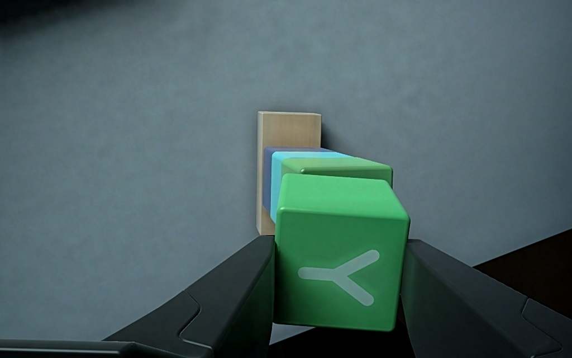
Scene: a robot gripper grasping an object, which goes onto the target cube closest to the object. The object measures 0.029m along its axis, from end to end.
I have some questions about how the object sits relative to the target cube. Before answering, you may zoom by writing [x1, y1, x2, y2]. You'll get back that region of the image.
[200, 88, 470, 358]
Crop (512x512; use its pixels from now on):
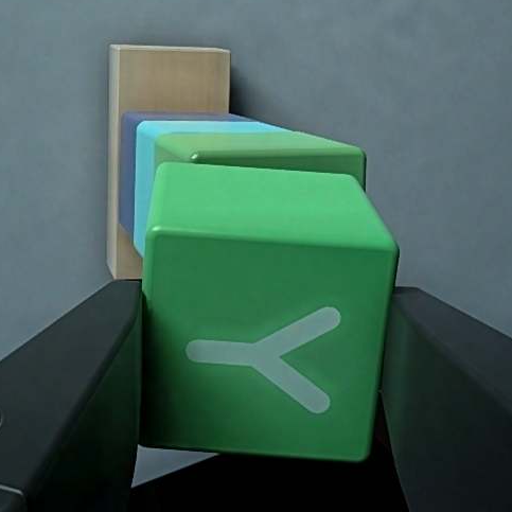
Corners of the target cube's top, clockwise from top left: [188, 151], [369, 147], [363, 326], [187, 337]
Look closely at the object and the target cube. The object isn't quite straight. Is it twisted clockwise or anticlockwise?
clockwise
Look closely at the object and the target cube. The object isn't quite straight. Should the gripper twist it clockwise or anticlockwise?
anticlockwise
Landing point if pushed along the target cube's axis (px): [237, 251]
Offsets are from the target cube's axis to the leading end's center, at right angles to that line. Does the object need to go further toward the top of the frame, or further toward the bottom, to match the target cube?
Further toward the top
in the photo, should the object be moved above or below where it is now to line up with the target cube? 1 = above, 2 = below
1
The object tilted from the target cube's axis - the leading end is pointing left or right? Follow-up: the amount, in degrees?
Right, 13°
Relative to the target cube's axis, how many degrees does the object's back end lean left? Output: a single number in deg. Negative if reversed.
13
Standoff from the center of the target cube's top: 6.0 mm
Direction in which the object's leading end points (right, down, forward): [0.04, -0.27, 0.96]
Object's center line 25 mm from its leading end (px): [259, 334]
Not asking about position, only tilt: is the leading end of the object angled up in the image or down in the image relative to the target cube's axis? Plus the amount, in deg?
Up, 7°
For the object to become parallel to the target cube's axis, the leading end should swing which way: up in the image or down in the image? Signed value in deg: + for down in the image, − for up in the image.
7
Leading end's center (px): [248, 260]
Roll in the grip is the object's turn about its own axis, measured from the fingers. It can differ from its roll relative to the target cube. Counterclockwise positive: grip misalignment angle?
-3°
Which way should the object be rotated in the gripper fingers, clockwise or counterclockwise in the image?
Counterclockwise
